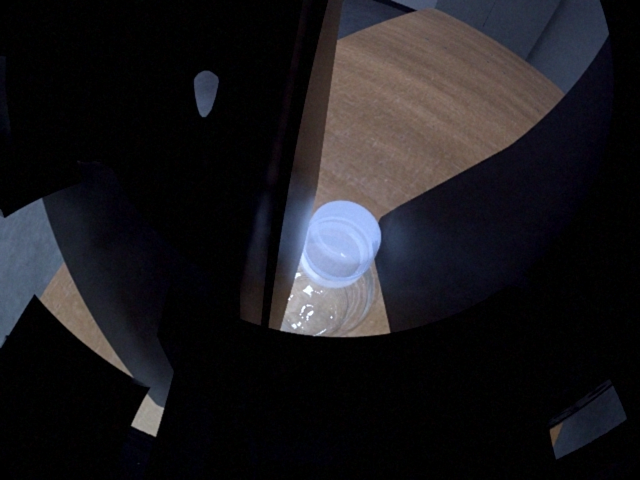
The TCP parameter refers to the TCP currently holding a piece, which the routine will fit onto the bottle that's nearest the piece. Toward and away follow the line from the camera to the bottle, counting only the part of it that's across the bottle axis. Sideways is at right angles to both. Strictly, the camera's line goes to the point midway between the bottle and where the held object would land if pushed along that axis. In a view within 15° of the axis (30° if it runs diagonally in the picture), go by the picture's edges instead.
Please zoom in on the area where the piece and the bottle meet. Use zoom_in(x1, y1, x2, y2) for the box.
zoom_in(250, 190, 400, 340)
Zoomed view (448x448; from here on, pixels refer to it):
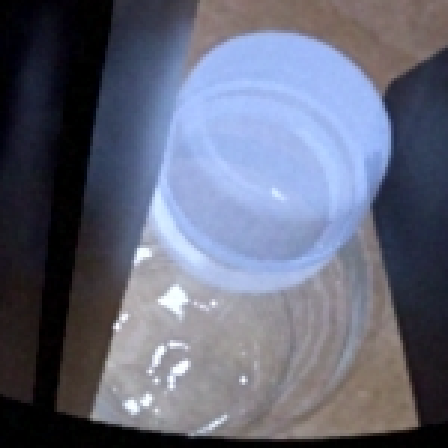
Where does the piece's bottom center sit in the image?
(264, 170)
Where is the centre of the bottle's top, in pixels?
(250, 188)
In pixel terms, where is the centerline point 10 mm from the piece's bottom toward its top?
(283, 132)
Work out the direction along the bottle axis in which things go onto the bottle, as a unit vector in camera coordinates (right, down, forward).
[-0.10, 0.40, 0.91]
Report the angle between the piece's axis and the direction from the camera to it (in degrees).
30 degrees
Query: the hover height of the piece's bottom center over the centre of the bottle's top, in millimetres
7.9 mm
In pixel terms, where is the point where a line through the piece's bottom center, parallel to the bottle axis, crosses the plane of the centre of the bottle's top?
(254, 191)
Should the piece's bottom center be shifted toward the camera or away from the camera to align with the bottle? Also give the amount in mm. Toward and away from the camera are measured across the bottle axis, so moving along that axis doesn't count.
Away, 0.3 mm
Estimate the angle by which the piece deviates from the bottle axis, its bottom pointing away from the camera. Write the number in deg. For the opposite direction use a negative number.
-6
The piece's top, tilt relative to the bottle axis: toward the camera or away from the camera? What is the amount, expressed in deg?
Away, 6 degrees
